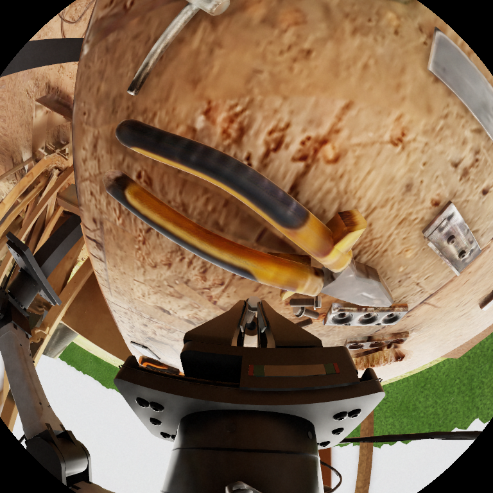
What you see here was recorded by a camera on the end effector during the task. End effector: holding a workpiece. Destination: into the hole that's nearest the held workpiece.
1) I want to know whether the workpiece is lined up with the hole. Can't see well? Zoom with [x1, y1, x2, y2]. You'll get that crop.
[190, 280, 290, 380]
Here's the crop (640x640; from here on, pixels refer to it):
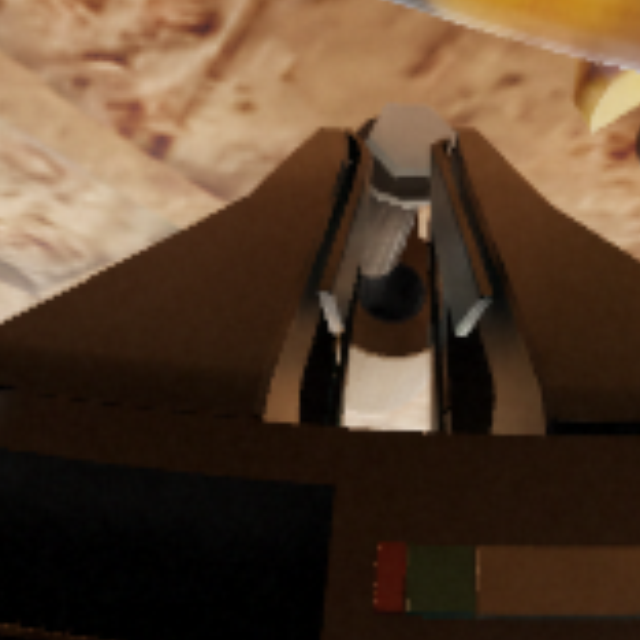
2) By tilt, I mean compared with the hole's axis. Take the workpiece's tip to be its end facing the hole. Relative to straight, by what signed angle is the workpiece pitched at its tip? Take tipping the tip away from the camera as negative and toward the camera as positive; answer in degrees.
+8°
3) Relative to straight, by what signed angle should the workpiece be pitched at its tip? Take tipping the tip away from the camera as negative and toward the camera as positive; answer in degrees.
-8°
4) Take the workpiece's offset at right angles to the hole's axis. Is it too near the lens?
No
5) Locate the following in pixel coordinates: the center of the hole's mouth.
(391, 291)
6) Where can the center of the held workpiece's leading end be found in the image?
(370, 257)
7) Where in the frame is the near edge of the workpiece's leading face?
(363, 277)
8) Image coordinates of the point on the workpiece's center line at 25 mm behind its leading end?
(412, 139)
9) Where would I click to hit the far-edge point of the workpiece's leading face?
(378, 237)
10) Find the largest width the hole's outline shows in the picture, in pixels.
65 px
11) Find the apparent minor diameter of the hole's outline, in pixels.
56 px
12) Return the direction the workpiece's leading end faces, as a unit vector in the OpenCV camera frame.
[-0.19, 0.80, 0.57]
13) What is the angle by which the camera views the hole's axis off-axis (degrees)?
26 deg
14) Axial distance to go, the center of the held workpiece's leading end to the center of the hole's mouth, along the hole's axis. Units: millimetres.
3.3 mm
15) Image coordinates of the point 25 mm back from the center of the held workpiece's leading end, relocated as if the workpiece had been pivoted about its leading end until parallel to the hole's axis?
(402, 161)
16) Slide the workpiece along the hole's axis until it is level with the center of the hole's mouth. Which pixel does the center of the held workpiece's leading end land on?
(367, 267)
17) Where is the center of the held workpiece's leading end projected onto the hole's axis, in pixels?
(395, 280)
